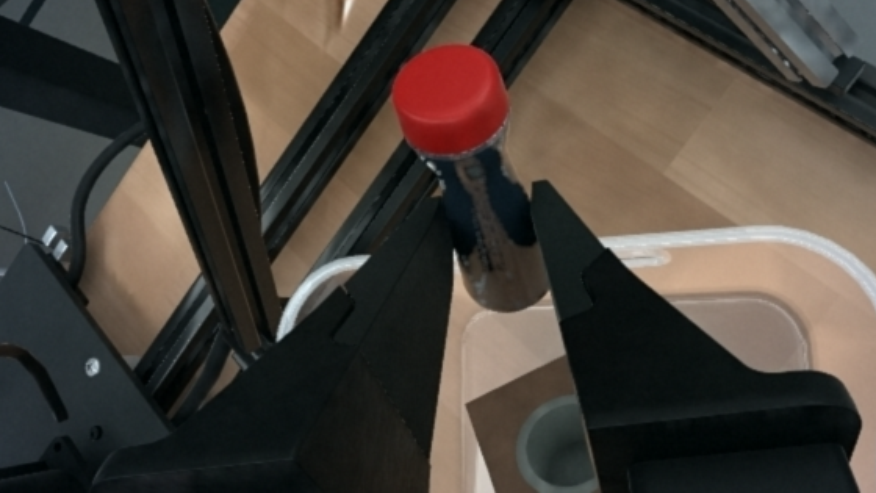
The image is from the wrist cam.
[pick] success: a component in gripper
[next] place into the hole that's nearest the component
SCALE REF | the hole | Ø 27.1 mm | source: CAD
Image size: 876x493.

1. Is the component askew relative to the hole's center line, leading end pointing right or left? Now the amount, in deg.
Left, 2.3°

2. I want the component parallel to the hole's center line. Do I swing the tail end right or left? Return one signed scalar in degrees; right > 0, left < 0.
-2.3

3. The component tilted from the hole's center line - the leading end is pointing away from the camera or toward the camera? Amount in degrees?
Away, 16.0°

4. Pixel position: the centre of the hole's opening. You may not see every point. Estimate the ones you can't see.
[568, 443]

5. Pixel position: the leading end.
[509, 270]

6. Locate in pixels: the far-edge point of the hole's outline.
[553, 408]

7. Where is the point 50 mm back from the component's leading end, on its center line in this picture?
[461, 132]

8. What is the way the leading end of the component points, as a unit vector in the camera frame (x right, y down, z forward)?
[0.18, 0.56, 0.81]

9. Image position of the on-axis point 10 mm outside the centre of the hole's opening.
[560, 426]

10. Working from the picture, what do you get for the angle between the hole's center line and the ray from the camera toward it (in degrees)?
32.0°

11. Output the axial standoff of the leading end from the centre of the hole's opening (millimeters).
75.5 mm
